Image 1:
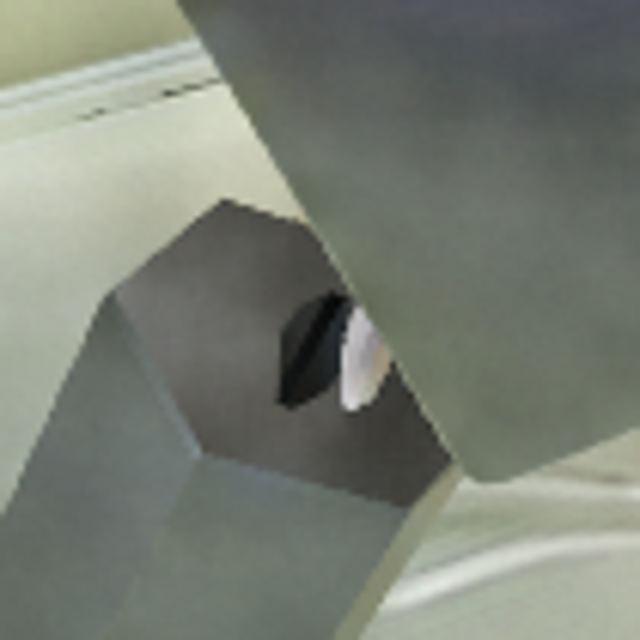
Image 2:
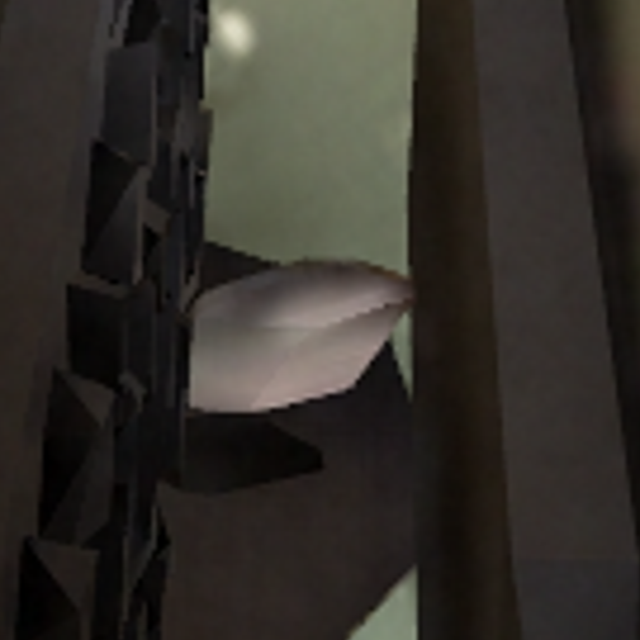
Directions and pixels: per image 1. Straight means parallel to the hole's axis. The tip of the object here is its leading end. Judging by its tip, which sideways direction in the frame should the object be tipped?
Left
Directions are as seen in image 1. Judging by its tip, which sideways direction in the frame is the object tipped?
Right
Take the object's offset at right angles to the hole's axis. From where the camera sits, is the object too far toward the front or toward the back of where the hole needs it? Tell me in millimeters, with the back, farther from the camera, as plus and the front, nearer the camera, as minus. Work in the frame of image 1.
-1.1 mm
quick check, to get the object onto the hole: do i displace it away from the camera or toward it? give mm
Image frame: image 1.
away from the camera, 1.1 mm
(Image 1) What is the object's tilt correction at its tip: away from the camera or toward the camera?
The tip needs 5.7° away from the camera.
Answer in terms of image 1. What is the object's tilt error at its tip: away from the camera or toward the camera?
The tip is off by 5.7° toward the camera.
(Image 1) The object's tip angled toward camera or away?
toward
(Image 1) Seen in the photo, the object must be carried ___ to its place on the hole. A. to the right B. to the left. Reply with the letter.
B
